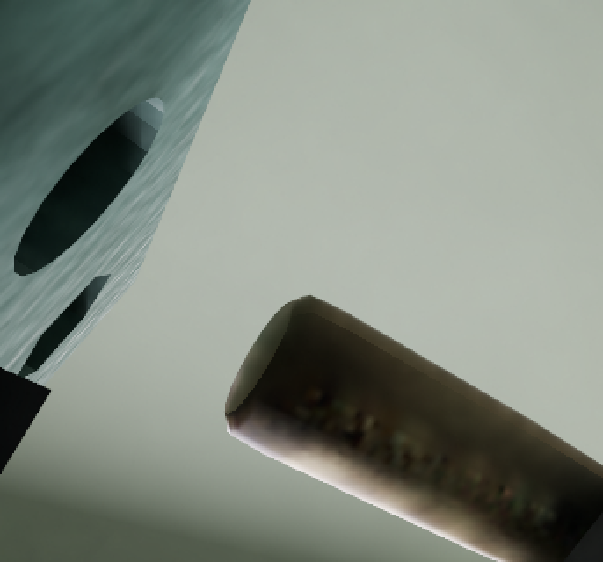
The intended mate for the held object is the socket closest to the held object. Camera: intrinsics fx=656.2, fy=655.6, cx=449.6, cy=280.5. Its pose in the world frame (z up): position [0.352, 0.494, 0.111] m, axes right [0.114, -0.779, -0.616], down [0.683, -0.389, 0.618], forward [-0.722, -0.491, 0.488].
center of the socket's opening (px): (94, 186)
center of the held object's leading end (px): (258, 356)
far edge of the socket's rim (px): (112, 202)
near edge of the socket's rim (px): (70, 164)
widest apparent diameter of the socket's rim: 226 px
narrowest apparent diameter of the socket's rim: 55 px
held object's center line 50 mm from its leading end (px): (497, 480)
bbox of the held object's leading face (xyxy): [218, 292, 299, 424]
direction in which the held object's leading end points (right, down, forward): [-0.78, -0.51, -0.36]
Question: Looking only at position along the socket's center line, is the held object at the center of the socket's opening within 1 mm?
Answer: no
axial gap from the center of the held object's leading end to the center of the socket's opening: 33.5 mm
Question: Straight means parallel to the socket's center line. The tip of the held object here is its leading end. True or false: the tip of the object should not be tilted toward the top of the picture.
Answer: False
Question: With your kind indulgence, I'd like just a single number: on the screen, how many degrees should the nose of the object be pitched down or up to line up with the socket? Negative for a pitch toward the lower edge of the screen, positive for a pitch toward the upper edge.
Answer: +5°
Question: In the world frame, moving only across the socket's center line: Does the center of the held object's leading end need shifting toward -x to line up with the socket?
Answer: yes
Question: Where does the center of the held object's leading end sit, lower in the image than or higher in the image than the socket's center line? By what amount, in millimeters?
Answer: lower, 7.6 mm
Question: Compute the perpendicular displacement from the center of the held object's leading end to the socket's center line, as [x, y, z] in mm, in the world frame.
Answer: [-3.4, -1.1, -7.1]
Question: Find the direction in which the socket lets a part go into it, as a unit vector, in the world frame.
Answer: [-0.30, 0.95, 0.00]
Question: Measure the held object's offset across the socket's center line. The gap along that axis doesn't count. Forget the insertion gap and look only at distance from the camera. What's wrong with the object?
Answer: Too far from the camera.
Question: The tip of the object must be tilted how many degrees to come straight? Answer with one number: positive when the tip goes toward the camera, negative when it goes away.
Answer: -6°
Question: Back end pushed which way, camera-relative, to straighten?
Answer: Toward the camera.
